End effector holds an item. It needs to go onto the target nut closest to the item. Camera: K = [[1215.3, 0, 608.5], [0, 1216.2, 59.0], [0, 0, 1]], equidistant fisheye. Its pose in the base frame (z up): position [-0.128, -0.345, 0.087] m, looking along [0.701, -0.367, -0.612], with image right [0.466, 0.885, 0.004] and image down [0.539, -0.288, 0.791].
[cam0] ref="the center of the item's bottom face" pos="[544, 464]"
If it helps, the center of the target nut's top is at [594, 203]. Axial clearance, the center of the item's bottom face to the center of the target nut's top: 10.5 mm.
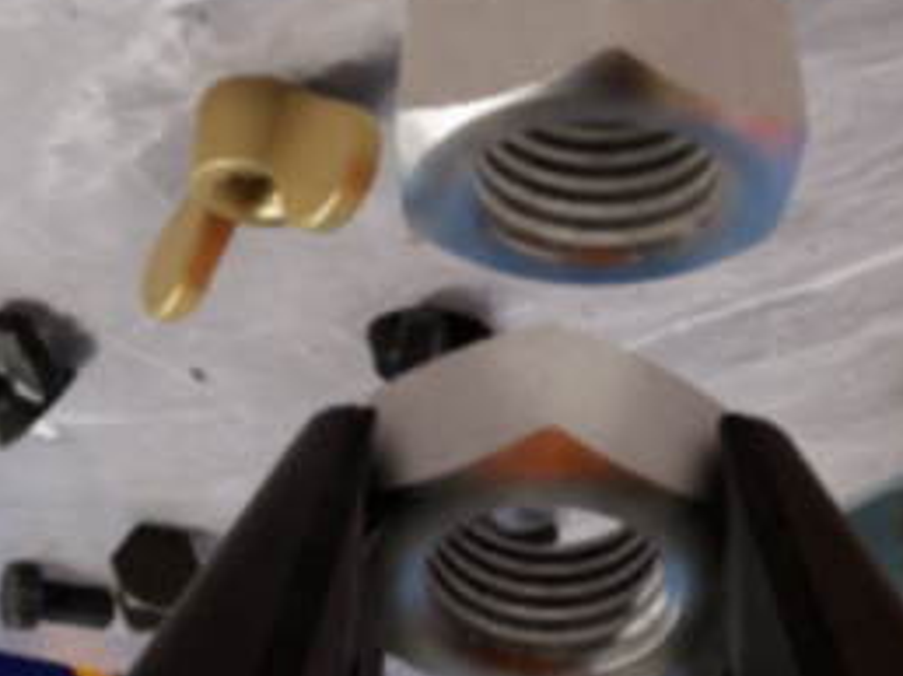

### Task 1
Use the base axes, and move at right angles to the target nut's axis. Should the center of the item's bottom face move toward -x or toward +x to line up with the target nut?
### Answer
-x
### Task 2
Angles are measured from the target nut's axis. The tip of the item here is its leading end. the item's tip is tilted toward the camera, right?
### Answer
no
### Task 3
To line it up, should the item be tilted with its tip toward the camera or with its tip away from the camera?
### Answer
Tilt it 27° with its tip toward the camera.
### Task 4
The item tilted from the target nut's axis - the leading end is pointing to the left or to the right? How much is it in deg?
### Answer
1° left
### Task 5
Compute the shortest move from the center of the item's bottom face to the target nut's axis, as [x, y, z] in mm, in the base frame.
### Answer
[-13.2, 10.8, 0.0]
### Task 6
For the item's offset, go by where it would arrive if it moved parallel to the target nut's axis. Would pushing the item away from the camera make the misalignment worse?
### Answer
Yes
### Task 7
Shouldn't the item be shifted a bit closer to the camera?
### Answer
Yes
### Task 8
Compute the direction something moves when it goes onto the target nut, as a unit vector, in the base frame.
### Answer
[0.00, 0.00, -1.00]
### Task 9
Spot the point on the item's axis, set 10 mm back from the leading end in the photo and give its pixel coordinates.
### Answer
[542, 577]
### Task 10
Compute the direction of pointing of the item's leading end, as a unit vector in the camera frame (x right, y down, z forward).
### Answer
[-0.03, -0.42, 0.90]
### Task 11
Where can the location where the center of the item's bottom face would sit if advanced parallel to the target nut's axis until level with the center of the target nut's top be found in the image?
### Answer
[547, 324]
